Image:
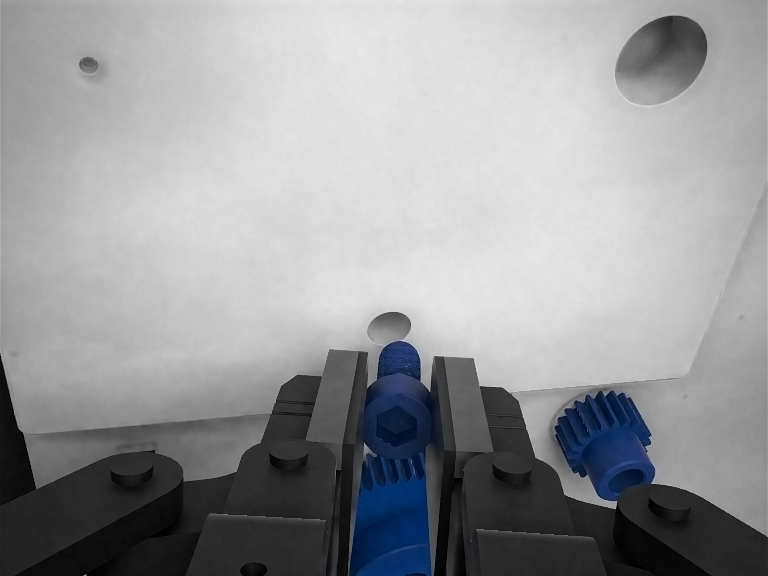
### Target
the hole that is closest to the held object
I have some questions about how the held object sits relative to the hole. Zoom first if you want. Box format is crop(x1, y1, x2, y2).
crop(290, 290, 520, 520)
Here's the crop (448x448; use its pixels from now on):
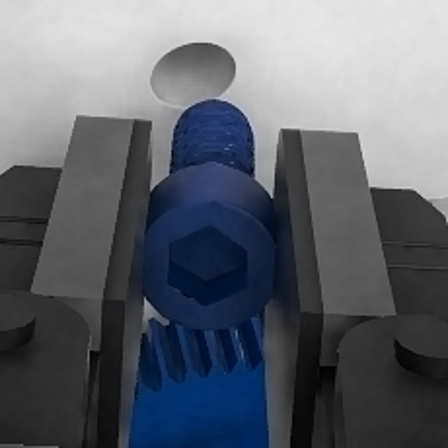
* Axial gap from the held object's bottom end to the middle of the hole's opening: 9.7 mm

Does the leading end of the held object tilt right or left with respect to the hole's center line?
Right

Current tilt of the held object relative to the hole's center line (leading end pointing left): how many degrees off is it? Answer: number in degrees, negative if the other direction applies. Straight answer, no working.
-8

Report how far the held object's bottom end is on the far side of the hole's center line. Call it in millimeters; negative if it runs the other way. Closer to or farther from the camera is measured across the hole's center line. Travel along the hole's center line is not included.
-0.3
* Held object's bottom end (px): [213, 137]
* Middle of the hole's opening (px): [193, 76]
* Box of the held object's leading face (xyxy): [173, 99, 254, 174]
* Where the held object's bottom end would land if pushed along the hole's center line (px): [194, 74]

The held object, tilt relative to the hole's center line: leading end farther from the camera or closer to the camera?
Farther

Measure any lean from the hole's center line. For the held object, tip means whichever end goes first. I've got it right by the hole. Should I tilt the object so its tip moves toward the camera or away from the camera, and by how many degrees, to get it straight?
Tip toward the camera, 23°
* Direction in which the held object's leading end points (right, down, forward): [0.03, -0.32, 0.95]
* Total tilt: 25°
